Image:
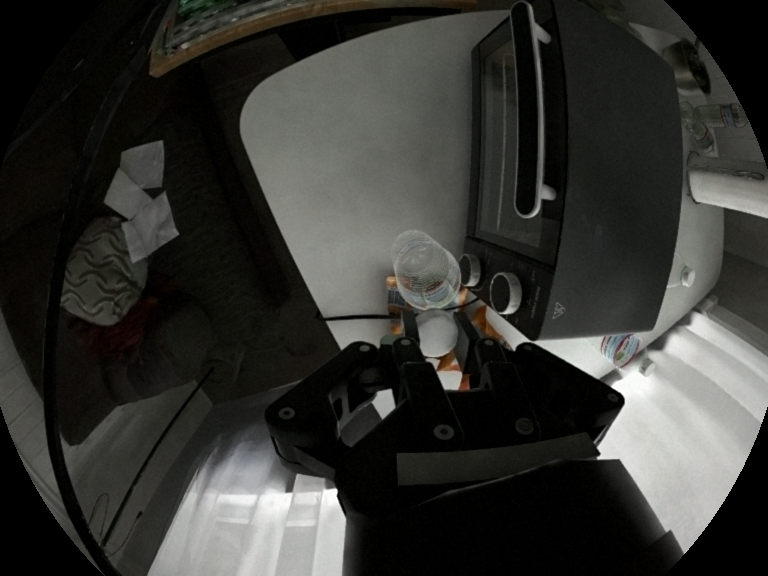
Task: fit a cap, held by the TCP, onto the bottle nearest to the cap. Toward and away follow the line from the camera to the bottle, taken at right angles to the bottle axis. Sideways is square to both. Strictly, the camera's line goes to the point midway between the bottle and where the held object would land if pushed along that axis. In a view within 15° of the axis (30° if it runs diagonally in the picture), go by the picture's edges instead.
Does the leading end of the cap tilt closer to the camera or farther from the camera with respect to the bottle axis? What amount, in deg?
0°

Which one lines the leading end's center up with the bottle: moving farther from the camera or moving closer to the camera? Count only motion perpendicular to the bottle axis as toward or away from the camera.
farther
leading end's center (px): (433, 328)
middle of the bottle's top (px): (436, 290)
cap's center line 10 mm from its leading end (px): (435, 337)
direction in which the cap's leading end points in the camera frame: [0.00, -0.34, 0.94]
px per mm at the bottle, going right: 1.2
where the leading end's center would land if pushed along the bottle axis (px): (417, 290)
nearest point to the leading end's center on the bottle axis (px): (458, 328)
